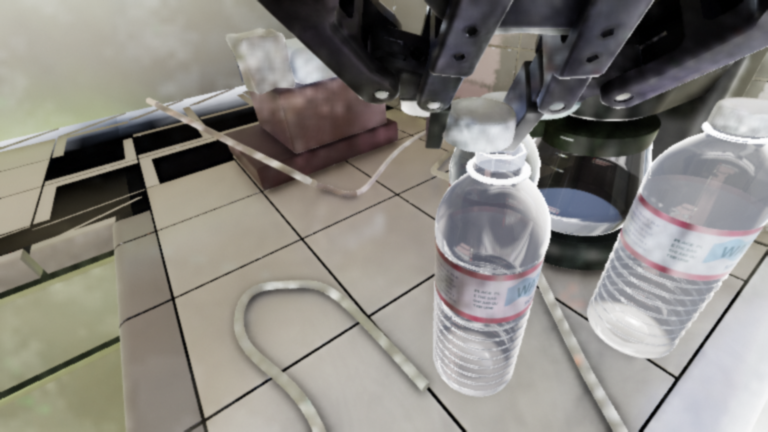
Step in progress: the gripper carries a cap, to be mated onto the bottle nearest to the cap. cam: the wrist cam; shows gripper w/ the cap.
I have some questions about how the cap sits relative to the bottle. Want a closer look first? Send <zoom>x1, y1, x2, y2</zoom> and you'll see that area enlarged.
<zoom>350, 90, 540, 280</zoom>
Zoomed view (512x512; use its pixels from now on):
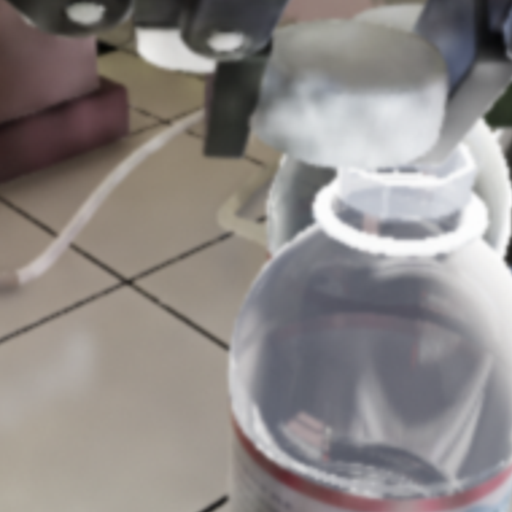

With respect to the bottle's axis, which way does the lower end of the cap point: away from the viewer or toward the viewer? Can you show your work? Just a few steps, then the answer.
If it were straight, the cap would be seen about 67° from end-on
It's seen about 63° from end-on
Its rear end leans 67 - 63 = 4° toward the viewer, so its lower end points away from the viewer
Final answer: Away

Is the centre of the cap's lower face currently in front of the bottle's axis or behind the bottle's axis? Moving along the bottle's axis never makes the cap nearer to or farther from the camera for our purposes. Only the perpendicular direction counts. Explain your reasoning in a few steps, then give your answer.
Lower end at (340, 122), bottle at (405, 156)
Gap along the axis ≈ 15.2 mm
Pushed straight on, it lands at (332, 206)
Its miss has a component of 54.4 px toward the viewer
Scale that way ≈ 2.56 px/mm
Offset = 54.4 / 2.56 = 21.2 mm
Final answer: In front

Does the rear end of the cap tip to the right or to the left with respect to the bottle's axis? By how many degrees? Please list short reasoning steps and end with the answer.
Lower end at (340, 122)
10 mm back along its center line: (351, 62)
If it were straight, that would be at (345, 60)
The difference has a component of 6.5 px to the right
At about 6.75 px/mm, that's 6.5 / 6.75 = 1.0 mm
Its rear end leans asin(1.0 / 10) = 6° that way, so its lower end points to the left
Final answer: 6° right

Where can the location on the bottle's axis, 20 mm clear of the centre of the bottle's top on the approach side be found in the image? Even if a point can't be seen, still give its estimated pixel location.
(420, 48)
